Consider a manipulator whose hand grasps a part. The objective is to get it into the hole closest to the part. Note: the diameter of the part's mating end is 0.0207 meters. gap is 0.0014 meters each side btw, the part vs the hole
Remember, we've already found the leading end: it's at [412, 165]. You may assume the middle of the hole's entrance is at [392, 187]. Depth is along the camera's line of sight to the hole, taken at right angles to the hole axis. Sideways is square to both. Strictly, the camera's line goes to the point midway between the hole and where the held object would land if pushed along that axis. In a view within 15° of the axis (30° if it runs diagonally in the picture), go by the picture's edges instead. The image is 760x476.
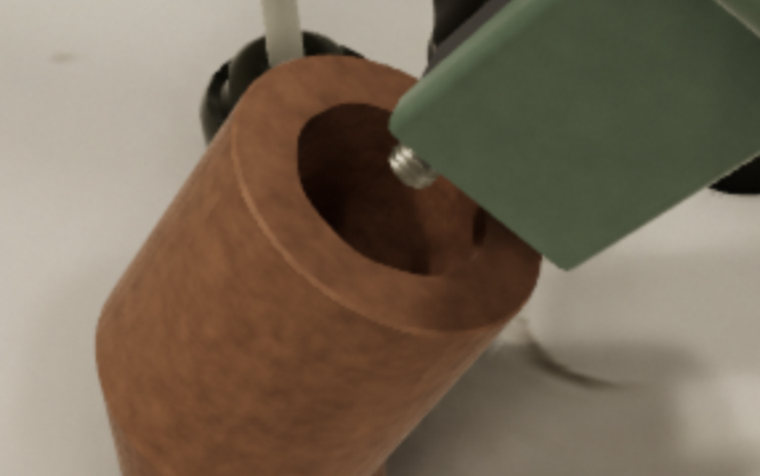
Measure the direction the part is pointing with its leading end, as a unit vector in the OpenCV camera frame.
[-0.46, 0.51, 0.73]
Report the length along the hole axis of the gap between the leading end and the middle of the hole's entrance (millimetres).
4 mm
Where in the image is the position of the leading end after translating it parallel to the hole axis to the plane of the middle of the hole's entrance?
[394, 188]
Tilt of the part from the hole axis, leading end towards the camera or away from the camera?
Away
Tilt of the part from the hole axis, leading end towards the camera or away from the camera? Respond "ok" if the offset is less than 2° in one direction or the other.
Away
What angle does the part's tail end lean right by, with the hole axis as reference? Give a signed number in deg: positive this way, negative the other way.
7
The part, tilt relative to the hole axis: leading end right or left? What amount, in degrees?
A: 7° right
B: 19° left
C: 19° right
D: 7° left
D
